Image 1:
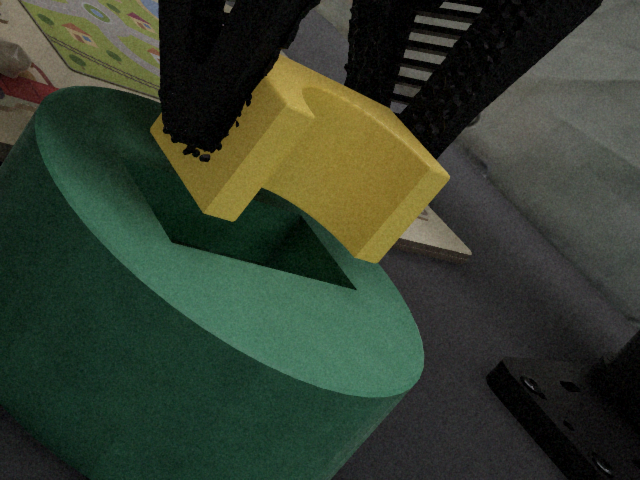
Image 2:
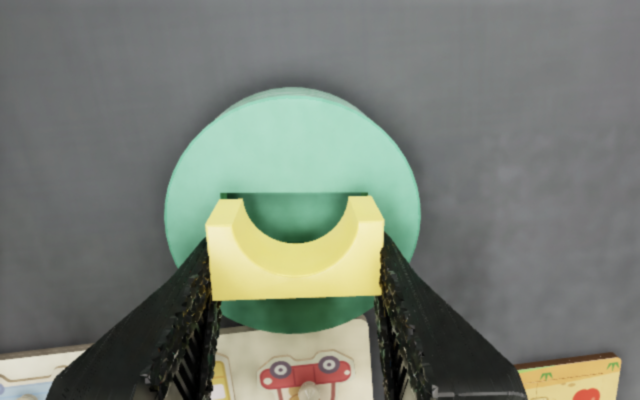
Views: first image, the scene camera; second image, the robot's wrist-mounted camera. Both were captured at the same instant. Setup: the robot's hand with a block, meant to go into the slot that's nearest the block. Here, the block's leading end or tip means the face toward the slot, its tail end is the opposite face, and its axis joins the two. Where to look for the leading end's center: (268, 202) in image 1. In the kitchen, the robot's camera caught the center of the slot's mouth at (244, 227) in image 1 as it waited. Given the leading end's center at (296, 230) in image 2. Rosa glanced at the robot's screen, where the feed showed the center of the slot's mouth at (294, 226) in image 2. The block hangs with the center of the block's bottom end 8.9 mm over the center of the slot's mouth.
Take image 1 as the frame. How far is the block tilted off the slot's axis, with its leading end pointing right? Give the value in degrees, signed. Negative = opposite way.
-1

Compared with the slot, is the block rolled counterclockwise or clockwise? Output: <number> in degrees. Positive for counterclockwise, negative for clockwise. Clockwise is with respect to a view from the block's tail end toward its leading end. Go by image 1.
1

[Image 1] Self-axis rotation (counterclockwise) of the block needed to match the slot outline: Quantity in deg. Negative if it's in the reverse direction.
-1

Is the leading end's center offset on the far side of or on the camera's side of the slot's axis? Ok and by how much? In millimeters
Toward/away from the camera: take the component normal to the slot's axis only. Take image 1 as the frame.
2 mm to the camera's side

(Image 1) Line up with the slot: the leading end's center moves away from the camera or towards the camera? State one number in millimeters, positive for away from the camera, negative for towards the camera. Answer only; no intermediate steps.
2

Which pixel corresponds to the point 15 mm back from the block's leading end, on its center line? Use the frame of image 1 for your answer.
(308, 152)

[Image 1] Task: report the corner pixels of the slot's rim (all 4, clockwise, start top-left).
(119, 156), (301, 215), (357, 290), (171, 242)

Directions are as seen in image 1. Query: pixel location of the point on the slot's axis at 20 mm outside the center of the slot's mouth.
(294, 160)

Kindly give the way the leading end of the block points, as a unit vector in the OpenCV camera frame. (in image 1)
[-0.60, 0.73, 0.32]

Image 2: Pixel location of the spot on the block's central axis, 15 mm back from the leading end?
(296, 245)

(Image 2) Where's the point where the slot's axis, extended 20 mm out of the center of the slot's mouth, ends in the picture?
(295, 246)

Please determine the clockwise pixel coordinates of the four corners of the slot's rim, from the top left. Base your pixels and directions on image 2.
(220, 192), (368, 192), (364, 257), (223, 259)

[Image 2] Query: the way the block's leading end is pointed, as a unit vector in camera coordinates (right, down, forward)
[-0.05, -0.30, 0.95]

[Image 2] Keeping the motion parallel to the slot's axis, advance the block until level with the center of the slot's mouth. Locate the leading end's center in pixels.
(296, 222)

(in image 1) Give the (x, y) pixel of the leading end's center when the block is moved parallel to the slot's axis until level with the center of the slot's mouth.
(246, 231)

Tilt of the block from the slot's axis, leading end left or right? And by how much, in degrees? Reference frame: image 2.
1 degree right
